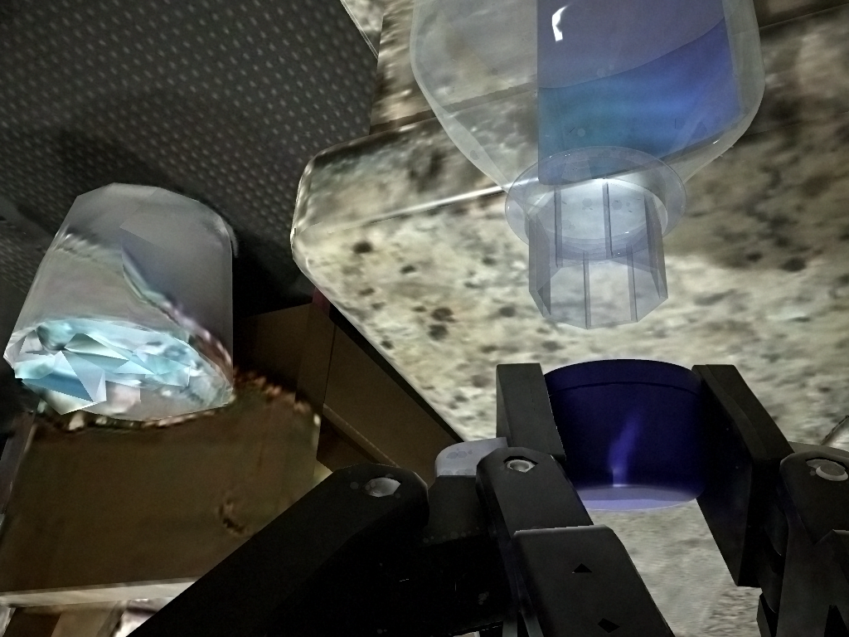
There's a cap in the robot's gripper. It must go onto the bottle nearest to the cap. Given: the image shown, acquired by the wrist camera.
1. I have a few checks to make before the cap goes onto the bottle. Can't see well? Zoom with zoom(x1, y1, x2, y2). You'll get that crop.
zoom(460, 180, 820, 540)
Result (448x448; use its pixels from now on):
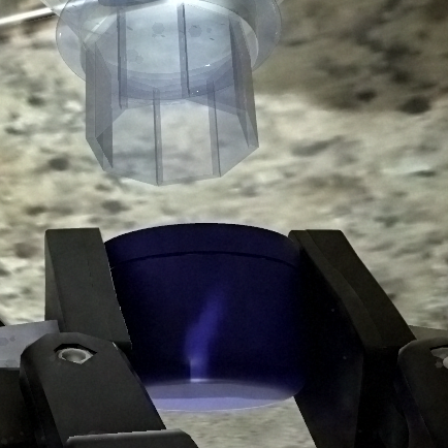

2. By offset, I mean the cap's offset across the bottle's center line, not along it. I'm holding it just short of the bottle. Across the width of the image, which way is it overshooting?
To the right.

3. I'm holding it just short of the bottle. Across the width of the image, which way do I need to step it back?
To the left.

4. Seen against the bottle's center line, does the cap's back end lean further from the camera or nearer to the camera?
further

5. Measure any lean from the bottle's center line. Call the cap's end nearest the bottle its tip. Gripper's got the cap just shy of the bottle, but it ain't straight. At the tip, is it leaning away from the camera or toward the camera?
Toward

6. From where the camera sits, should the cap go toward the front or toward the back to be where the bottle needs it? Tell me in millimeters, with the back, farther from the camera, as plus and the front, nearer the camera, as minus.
-14.3 mm

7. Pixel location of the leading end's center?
(194, 254)

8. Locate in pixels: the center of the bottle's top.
(172, 142)

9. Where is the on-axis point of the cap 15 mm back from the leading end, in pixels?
(199, 357)

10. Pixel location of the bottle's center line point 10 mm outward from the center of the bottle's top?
(174, 205)

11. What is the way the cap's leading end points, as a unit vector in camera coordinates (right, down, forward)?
[0.03, -0.93, 0.36]

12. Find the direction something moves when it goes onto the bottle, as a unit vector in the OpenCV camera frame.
[0.06, -0.85, 0.52]

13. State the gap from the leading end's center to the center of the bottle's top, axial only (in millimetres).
10.2

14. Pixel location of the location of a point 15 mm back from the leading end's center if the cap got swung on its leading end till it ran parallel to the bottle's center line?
(199, 351)

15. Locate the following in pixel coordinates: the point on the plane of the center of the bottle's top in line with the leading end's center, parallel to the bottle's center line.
(190, 193)
